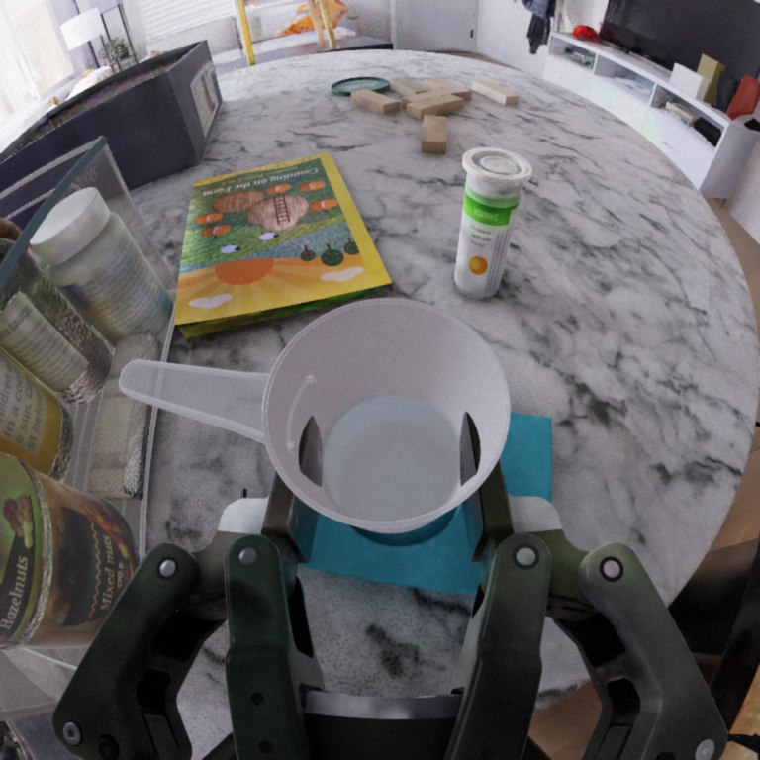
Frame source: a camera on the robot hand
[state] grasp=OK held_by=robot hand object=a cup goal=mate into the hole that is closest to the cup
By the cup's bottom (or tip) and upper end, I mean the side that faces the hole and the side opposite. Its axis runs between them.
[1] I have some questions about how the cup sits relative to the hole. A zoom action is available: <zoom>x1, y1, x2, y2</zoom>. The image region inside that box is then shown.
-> <zoom>180, 310, 470, 600</zoom>
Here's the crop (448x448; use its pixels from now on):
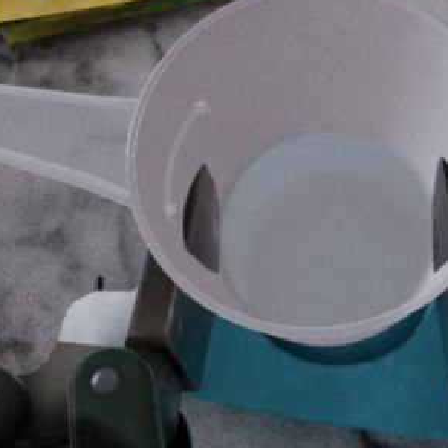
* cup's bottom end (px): (326, 231)
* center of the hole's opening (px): (339, 264)
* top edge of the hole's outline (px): (337, 170)
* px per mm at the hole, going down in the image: 4.0
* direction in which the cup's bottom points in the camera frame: [0.06, 0.42, 0.90]
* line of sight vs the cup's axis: 13 degrees
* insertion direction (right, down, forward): [0.04, 0.50, 0.87]
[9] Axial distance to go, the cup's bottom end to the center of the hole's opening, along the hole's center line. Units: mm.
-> Can't tell exactly from nearly end-on: probably 17 to 33 mm. A look from the side would settle it.
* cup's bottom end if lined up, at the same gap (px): (339, 226)
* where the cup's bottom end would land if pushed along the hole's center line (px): (328, 268)
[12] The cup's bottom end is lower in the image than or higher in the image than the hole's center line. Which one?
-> lower
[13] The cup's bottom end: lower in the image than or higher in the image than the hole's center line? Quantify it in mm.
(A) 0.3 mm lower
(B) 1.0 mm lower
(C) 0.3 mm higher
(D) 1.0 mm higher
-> B
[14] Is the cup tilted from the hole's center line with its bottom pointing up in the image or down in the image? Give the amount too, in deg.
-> up, 5 degrees
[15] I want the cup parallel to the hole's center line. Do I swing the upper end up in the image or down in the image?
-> up
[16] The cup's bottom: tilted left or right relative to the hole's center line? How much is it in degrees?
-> right, 1 degree
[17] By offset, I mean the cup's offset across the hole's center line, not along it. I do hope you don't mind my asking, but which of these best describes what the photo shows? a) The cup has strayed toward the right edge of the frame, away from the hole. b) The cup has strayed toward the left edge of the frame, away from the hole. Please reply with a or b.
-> b
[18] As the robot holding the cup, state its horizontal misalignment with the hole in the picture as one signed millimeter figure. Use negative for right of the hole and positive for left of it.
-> +2.6 mm
